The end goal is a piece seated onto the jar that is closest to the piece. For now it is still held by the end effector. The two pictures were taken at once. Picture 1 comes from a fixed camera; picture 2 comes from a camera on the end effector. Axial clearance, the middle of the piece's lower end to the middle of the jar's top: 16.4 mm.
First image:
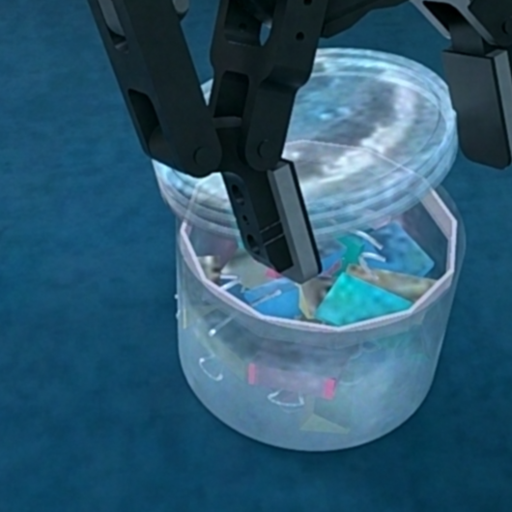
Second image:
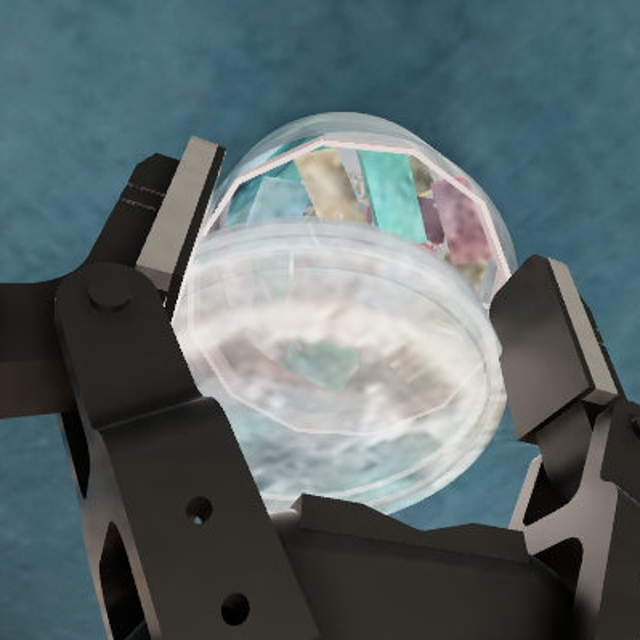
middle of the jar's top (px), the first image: (319,225)
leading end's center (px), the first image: (304,152)
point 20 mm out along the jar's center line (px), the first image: (324,180)
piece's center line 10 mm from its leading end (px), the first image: (300,127)
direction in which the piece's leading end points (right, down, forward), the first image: [0.20, 0.78, 0.60]
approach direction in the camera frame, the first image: [-0.01, 0.71, 0.70]
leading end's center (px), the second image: (305,382)
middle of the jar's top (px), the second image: (349,304)
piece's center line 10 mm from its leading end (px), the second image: (306,412)
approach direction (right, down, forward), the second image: [-0.06, -0.35, 0.93]
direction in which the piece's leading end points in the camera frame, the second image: [-0.08, -0.56, 0.82]
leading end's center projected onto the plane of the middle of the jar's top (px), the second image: (307,351)
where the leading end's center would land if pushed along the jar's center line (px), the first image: (301,188)
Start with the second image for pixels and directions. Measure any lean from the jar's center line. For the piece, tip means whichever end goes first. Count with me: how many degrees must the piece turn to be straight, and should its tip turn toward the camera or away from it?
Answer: 14 degrees, away from the camera.
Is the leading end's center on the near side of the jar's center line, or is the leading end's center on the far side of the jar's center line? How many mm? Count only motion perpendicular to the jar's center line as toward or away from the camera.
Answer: 15 mm to the far side
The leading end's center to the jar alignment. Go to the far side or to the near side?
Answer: near side
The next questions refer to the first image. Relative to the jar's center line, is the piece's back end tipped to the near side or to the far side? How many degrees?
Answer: 5 degrees to the far side
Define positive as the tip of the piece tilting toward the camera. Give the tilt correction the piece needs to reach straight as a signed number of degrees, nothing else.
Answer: -5
